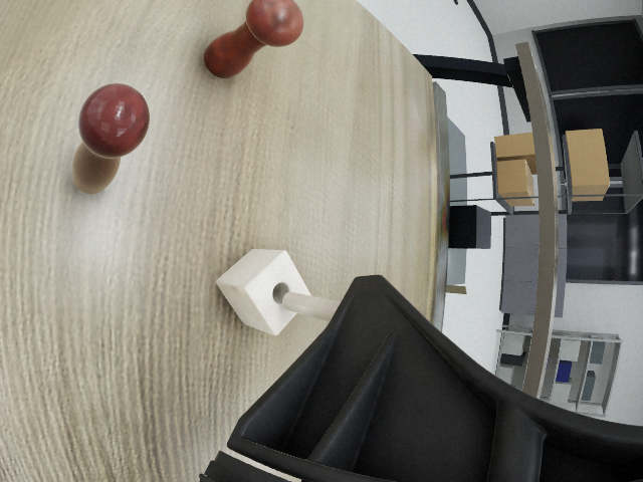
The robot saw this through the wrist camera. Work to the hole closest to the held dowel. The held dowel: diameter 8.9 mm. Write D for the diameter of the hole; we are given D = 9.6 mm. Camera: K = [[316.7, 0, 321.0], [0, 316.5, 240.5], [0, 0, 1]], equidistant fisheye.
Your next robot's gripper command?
Shift the held dowel 2.7 mm up in the image and 3.4 mm towards the camera. Then push it straight in.
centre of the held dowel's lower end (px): [289, 301]
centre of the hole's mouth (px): [281, 293]
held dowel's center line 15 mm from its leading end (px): [311, 306]
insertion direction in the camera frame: [-0.72, -0.01, 0.69]
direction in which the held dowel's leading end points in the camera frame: [-0.71, -0.02, 0.70]
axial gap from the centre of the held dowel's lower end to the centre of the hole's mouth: 2.2 mm
